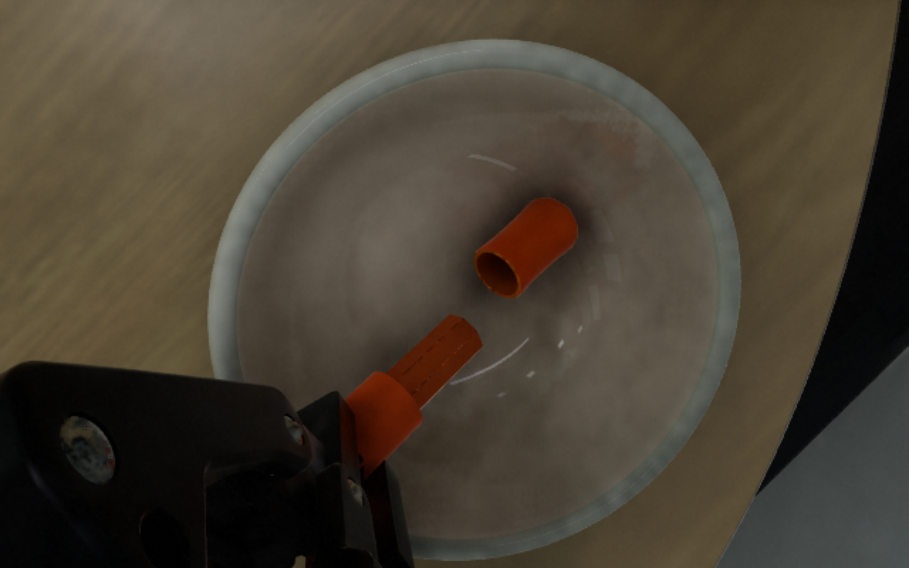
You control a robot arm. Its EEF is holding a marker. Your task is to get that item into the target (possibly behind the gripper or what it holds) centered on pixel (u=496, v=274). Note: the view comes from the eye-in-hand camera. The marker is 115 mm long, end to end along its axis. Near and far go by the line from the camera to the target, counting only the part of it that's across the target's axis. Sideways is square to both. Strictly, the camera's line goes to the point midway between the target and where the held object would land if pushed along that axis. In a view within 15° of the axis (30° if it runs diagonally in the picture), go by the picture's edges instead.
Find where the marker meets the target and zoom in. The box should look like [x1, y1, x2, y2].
[310, 210, 550, 450]
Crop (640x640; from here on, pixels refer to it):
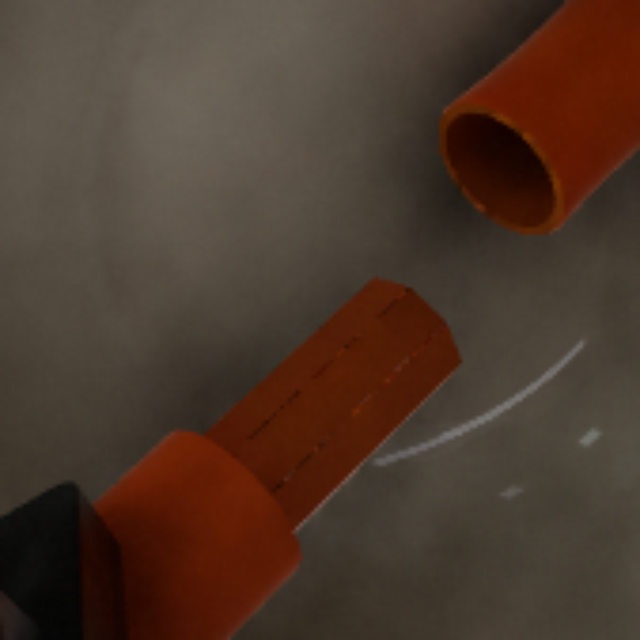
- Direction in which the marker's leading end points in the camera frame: [0.64, -0.57, 0.51]
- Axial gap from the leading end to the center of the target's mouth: 18.1 mm
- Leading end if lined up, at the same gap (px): (389, 271)
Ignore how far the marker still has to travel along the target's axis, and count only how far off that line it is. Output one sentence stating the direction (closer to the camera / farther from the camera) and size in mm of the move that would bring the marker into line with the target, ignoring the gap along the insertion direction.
Move it 5.1 mm closer to the camera.
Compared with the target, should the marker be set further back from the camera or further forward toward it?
Further forward
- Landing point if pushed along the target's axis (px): (517, 227)
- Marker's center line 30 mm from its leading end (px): (210, 521)
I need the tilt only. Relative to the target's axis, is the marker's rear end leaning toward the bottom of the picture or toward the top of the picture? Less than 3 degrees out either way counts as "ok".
ok
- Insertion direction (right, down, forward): [0.65, -0.57, 0.50]
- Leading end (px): (411, 328)
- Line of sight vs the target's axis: 56 degrees
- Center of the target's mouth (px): (499, 170)
